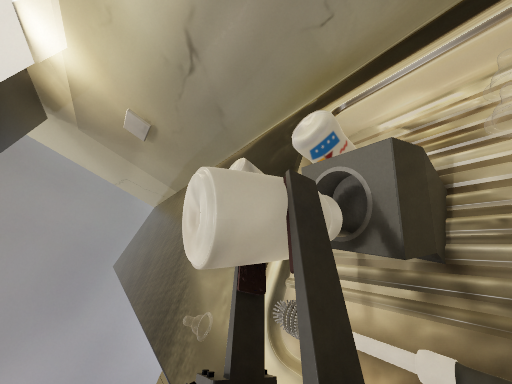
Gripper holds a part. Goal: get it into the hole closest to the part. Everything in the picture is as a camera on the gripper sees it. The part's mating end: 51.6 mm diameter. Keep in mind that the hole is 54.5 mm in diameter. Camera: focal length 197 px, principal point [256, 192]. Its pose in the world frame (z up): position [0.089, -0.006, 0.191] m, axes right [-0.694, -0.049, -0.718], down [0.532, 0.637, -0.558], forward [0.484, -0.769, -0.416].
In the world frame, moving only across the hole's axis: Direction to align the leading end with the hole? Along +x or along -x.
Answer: -x

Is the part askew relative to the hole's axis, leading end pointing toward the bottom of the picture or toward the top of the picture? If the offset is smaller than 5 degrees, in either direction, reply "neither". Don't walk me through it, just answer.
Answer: neither

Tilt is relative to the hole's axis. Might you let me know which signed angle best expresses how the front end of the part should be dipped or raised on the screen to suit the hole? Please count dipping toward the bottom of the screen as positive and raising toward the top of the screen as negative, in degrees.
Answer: -2°

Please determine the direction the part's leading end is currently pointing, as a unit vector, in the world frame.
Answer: [-0.28, -0.40, -0.87]

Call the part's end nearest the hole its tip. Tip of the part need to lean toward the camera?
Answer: Yes

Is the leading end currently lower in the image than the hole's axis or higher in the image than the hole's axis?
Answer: lower

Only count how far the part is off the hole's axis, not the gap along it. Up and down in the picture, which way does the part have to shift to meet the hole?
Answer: Up

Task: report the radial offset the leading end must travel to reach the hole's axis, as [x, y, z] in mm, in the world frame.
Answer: [-5.3, -8.8, 6.1]

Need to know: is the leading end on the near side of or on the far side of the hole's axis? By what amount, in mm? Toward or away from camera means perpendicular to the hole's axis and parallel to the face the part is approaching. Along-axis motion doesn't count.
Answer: 1 mm to the near side

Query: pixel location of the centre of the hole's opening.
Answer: [335, 203]

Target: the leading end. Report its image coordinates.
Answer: [322, 218]

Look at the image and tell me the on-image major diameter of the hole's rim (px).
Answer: 66

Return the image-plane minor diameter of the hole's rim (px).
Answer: 56

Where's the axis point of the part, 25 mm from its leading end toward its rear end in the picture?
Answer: [299, 218]

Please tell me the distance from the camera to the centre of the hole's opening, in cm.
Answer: 17.8 cm

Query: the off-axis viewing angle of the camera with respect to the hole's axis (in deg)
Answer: 39

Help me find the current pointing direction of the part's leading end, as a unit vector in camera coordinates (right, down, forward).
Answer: [0.84, 0.08, 0.54]

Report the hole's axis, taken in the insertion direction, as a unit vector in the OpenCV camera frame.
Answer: [0.88, 0.05, 0.48]

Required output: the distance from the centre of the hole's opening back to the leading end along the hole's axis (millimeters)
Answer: 17

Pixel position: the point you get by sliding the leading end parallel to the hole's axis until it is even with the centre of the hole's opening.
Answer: [336, 218]

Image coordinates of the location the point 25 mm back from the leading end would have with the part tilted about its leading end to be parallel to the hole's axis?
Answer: [297, 218]
